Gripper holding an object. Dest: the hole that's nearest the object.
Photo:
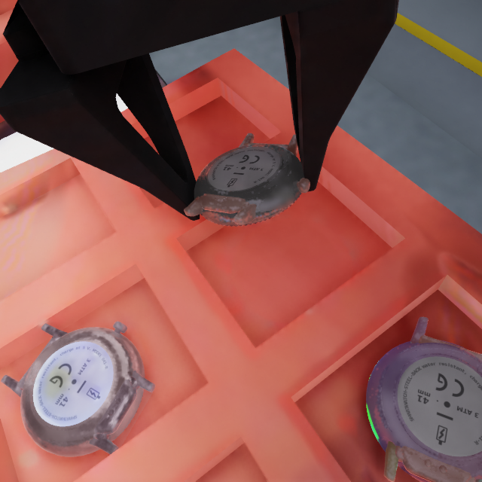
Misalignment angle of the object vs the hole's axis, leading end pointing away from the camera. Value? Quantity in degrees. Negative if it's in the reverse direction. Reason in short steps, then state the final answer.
If it were straight, the object would be seen about 40° from end-on
It's seen about 55° from end-on
Its back end leans 55 - 40 = 15° away from the camera, so its leading end points toward the camera
Final answer: -15
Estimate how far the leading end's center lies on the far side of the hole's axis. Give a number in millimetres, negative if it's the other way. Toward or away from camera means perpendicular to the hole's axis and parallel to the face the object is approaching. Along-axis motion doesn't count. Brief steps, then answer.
Leading end at (250, 191), hole at (285, 238)
Gap along the axis ≈ 10.3 mm
Pushed straight in, it lands at (253, 207)
Its miss has a component of 34.5 px away from the camera
Scale that way ≈ 2.08 px/mm
Offset = 34.5 / 2.08 = 16.6 mm
Final answer: 16.6
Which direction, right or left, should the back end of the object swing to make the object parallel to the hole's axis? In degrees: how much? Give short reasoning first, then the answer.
Leading end at (250, 191)
10 mm back along its center line: (244, 170)
If it were straight, that would be at (247, 174)
The difference has a component of 3.4 px left
At about 2.73 px/mm, that's 3.4 / 2.73 = 1.2 mm
Its back end leans asin(1.2 / 10) = 7° that way, so its leading end points right
Final answer: 7° right
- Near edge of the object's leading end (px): (251, 228)
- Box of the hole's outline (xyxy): [174, 154, 407, 349]
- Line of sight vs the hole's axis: 33°
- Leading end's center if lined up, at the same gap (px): (284, 223)
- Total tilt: 16°
